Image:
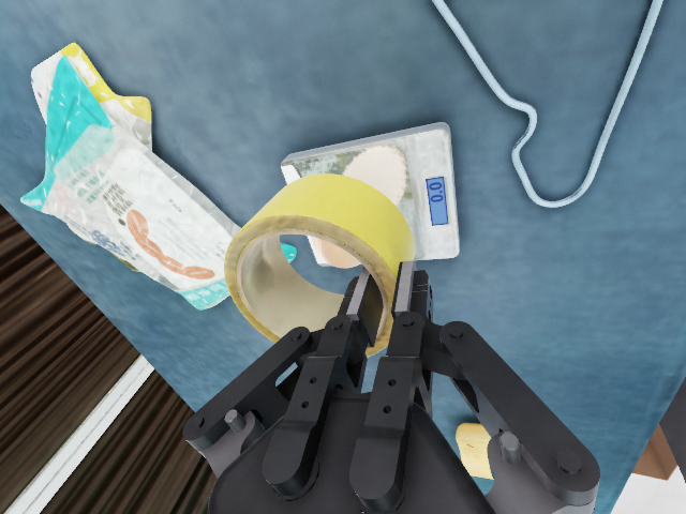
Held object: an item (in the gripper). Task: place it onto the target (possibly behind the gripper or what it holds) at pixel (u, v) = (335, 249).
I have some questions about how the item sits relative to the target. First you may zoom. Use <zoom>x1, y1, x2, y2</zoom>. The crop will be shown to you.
<zoom>230, 110, 460, 340</zoom>
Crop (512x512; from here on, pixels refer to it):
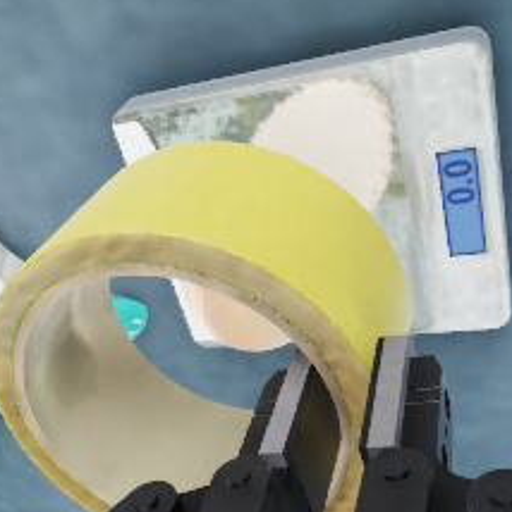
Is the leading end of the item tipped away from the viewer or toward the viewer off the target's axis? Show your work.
If it were straight, the item would be seen about 41° from end-on
It's seen about 37° from end-on
Its rear end leans 41 - 37 = 4° toward the viewer, so its leading end points away from the viewer
Final answer: away
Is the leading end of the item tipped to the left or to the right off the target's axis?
right
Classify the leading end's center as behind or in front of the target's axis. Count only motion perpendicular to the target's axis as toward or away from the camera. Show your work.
Leading end at [236, 304], target at [235, 310]
Gap along the axis ≈ 4.3 mm
Pushed straight on, it lands at [240, 296]
Its miss has a component of 14.7 px toward the viewer
Scale that way ≈ 2.5 px/mm
Offset = 14.7 / 2.5 = 5.9 mm
Final answer: in front
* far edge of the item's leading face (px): [186, 413]
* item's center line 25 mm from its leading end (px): [210, 354]
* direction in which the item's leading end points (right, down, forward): [0.27, -0.56, 0.79]
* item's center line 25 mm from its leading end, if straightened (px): [211, 359]
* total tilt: 4°
